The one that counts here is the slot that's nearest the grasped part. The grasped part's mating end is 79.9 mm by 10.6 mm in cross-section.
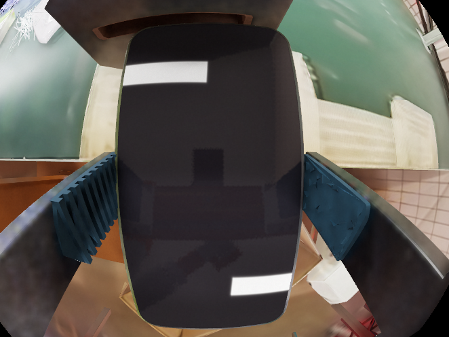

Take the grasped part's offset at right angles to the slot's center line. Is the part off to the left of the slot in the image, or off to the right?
It's off to the right.
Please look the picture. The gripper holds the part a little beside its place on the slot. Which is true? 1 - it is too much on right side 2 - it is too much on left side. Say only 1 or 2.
1
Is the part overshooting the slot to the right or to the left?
right
